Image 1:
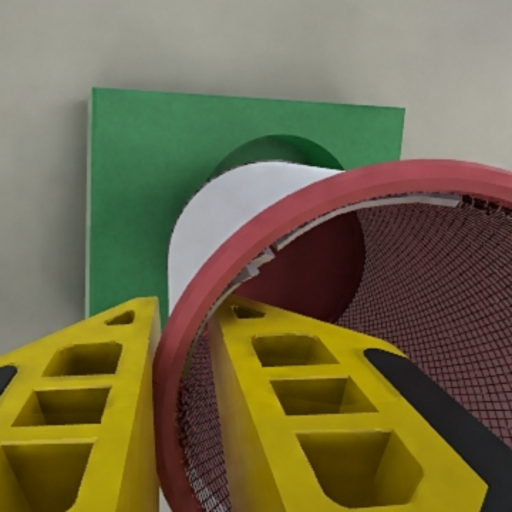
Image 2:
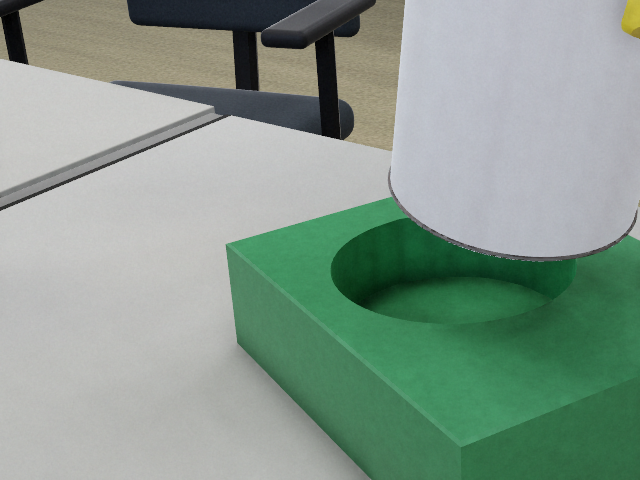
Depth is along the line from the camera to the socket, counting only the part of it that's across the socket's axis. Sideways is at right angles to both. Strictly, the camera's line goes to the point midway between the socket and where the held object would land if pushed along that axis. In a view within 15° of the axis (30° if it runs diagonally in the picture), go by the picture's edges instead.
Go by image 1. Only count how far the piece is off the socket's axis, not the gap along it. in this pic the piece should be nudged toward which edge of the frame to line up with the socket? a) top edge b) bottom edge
a
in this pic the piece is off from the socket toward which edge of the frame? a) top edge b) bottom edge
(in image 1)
b
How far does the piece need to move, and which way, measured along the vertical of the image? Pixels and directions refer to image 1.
16.4 mm toward the top
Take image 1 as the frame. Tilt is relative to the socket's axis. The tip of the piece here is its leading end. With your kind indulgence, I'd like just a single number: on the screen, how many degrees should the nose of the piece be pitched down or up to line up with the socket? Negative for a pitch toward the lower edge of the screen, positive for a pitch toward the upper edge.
-7°
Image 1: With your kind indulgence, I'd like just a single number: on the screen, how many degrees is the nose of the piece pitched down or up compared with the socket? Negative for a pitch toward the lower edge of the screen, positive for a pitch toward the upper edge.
+7°
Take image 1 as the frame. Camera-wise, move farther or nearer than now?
Farther
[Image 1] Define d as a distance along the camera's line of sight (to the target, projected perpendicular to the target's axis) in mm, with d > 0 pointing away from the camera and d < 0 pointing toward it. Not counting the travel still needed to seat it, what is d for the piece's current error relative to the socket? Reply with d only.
-16.1
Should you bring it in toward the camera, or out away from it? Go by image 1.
Out away from it
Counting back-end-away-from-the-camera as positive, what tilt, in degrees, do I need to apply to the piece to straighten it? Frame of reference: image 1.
9 degrees
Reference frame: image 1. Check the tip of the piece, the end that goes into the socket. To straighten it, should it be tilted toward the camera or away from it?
Toward the camera
